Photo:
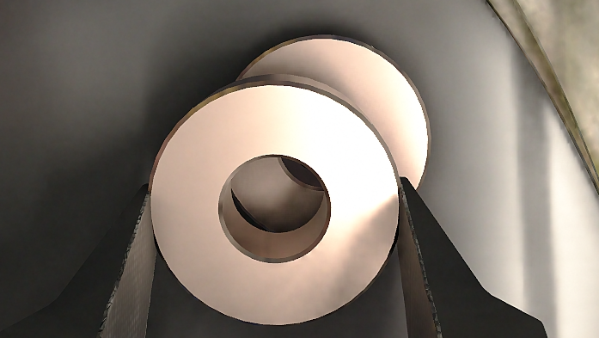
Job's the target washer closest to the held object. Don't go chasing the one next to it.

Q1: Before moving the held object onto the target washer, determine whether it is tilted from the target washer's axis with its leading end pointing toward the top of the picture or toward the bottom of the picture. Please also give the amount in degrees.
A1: up, 1 degree
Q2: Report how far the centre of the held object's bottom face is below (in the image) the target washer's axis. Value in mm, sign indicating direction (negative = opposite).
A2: 6.4
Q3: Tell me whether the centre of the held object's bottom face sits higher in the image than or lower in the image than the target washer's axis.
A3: lower
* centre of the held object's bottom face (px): [277, 188]
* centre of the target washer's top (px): [322, 144]
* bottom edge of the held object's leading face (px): [278, 295]
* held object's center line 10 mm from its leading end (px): [275, 203]
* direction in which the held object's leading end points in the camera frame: [0.01, -0.21, 0.98]
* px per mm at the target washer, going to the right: 5.4
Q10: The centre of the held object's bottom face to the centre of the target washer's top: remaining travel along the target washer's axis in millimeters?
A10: Can't tell exactly when looking along the axis: probably 4 to 18 mm. A side view would help.
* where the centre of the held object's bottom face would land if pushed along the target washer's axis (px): [283, 177]
